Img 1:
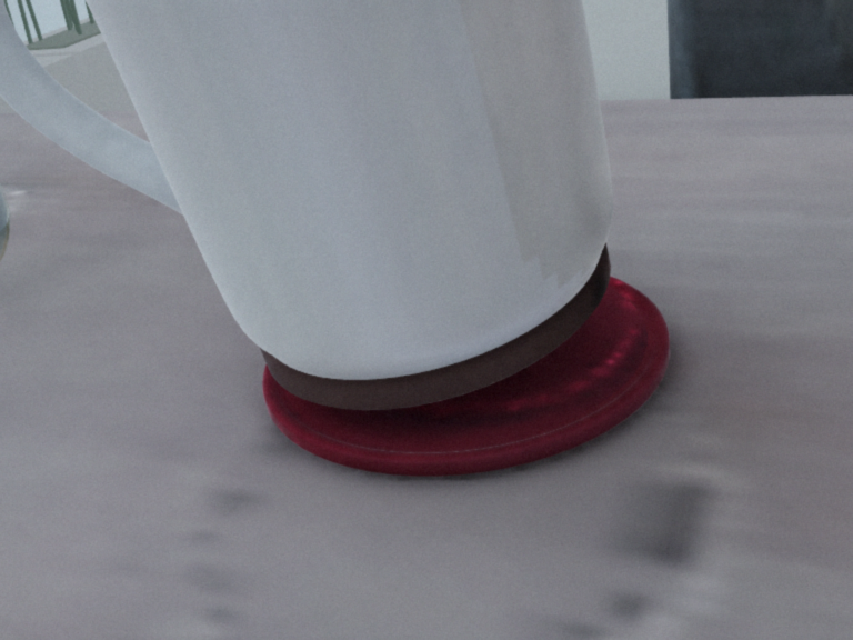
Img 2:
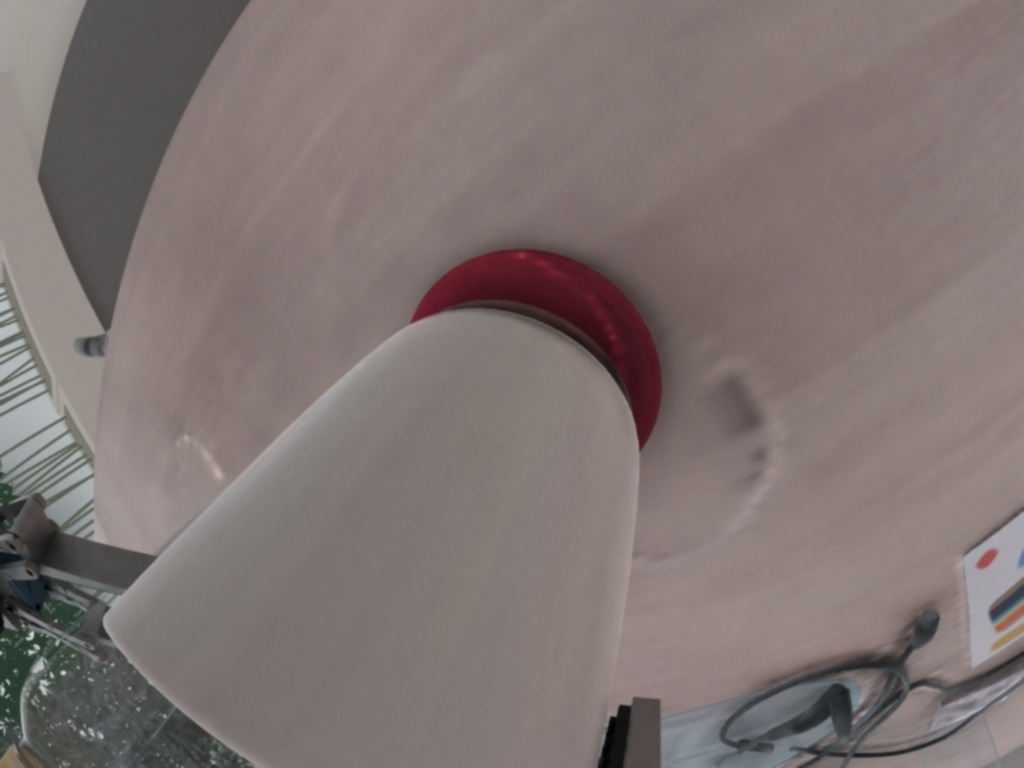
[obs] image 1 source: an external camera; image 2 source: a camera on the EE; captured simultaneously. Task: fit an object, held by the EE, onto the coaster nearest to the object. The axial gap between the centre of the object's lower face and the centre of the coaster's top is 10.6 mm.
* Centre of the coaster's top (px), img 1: [462, 342]
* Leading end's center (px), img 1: [434, 302]
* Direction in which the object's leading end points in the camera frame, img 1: [0.27, 0.83, 0.49]
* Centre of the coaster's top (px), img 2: [523, 387]
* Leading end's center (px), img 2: [509, 413]
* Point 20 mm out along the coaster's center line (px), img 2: [505, 416]
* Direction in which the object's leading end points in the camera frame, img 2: [0.29, -0.54, 0.79]
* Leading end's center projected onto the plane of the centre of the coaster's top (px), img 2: [518, 398]
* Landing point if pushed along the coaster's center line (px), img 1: [441, 345]
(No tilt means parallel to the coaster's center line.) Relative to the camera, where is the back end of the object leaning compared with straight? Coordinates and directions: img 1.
Toward the camera
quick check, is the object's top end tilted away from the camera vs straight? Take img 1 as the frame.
no
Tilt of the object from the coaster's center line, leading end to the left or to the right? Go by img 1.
Right
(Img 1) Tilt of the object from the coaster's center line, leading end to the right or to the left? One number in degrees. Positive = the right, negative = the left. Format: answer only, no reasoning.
8
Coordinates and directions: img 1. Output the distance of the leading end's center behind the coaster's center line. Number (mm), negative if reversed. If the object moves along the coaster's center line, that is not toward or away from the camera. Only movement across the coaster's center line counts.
-0.2
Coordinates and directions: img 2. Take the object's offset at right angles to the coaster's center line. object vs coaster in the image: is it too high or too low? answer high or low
low
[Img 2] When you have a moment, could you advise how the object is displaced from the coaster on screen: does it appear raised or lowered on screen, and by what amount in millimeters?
Lowered, 4.2 mm
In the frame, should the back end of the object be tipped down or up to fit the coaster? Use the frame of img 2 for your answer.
up
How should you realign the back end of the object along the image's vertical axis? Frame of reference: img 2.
Tilt it up
